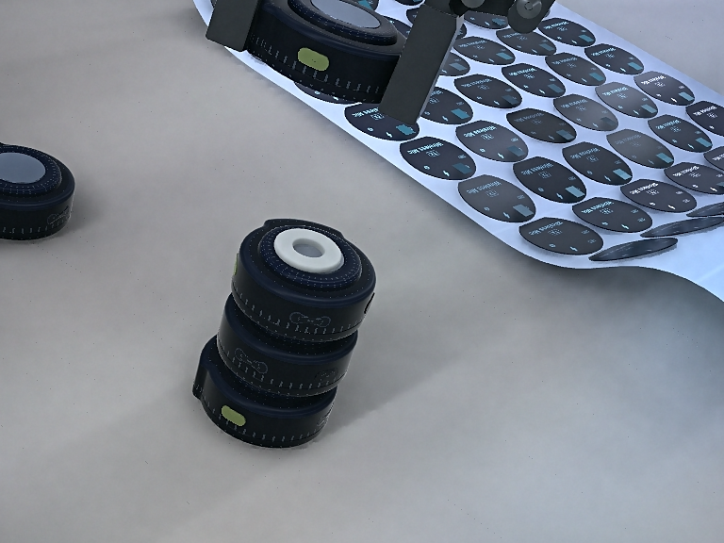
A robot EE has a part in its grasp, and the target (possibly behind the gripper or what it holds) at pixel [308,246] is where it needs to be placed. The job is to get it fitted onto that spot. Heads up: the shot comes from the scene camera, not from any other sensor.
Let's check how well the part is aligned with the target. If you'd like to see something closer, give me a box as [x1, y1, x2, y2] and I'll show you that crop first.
[200, 10, 550, 360]
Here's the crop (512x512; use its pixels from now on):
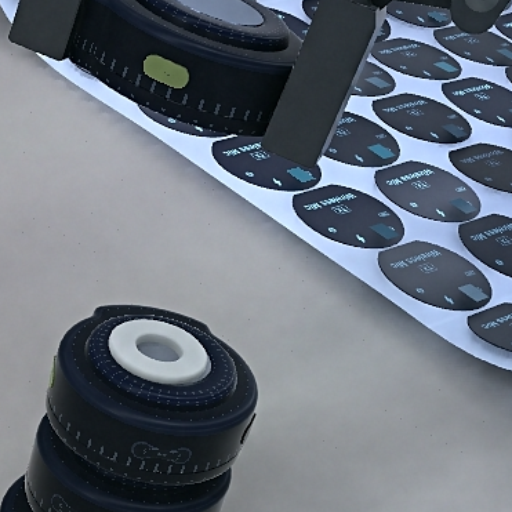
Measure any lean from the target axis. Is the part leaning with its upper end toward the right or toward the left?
Its upper end is leaning toward the right.
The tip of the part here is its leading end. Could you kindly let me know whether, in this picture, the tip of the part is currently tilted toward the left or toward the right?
The tip is tilted toward the left.
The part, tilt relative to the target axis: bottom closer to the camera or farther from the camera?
closer
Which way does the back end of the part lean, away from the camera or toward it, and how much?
Away from the camera, 7 degrees.
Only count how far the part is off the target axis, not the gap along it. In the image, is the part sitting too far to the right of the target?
No
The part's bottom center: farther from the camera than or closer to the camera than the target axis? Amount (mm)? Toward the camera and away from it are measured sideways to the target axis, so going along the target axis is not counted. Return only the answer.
farther, 5.3 mm
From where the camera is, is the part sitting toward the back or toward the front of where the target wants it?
back
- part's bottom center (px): [176, 85]
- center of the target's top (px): [159, 346]
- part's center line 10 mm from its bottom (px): [201, 15]
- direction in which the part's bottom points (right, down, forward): [-0.34, 0.84, 0.42]
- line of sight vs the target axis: 58 deg
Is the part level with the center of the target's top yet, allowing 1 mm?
no
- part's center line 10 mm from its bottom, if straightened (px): [195, 16]
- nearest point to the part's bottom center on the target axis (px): [226, 117]
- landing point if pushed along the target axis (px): [114, 313]
